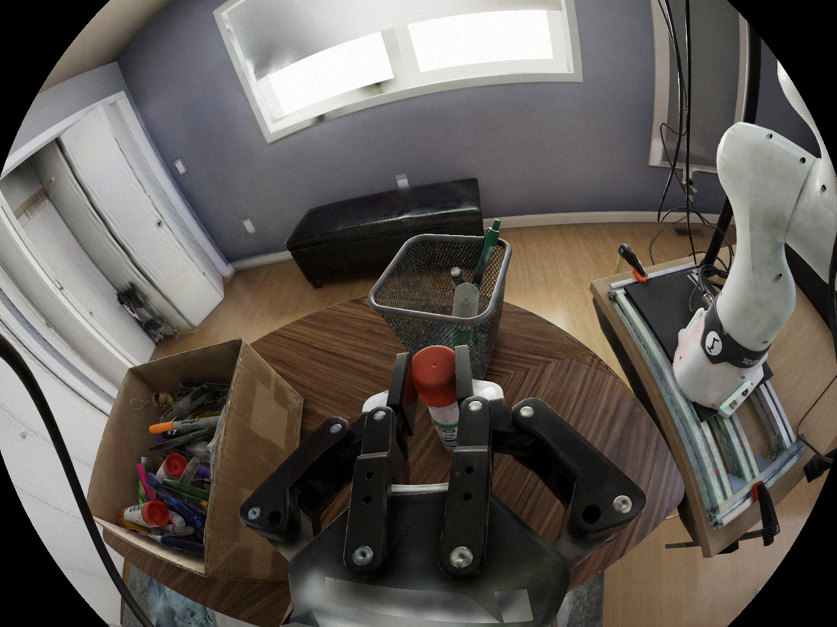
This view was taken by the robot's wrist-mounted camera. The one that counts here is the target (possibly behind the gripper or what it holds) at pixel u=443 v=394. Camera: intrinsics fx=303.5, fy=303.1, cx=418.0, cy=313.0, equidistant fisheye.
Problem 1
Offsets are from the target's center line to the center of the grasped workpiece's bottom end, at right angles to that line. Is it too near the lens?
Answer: Yes
